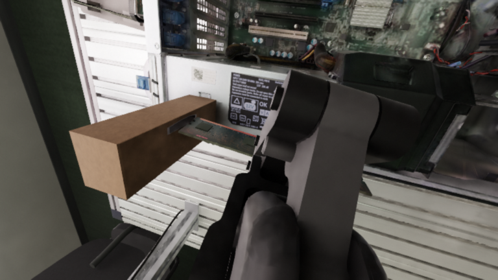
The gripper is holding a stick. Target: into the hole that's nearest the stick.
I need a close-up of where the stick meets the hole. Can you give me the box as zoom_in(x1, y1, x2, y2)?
zoom_in(140, 80, 270, 210)
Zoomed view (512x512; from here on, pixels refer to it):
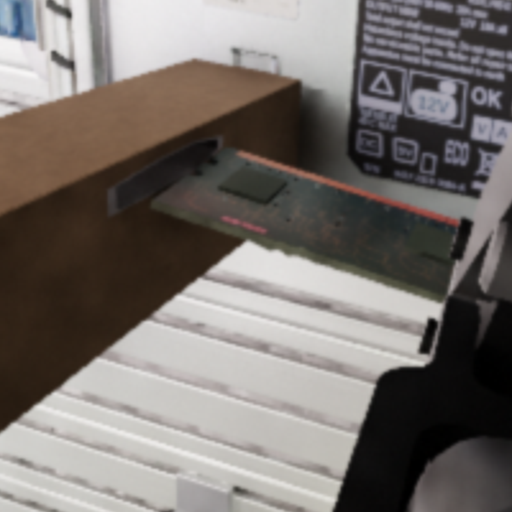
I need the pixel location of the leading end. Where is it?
(192, 174)
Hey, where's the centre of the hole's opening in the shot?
(172, 168)
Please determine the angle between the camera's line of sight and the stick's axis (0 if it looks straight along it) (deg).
69
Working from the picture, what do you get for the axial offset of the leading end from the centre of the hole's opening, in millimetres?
4.3
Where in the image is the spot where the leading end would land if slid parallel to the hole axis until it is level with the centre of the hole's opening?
(172, 169)
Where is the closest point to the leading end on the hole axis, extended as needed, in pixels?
(192, 173)
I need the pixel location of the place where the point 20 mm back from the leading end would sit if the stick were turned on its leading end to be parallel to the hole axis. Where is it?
(289, 196)
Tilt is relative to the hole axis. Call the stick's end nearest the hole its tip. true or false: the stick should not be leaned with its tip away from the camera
false
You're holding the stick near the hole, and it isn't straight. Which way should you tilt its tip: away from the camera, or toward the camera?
away
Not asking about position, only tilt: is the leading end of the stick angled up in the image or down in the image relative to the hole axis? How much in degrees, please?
5 deg up
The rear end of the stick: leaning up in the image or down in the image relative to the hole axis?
Down
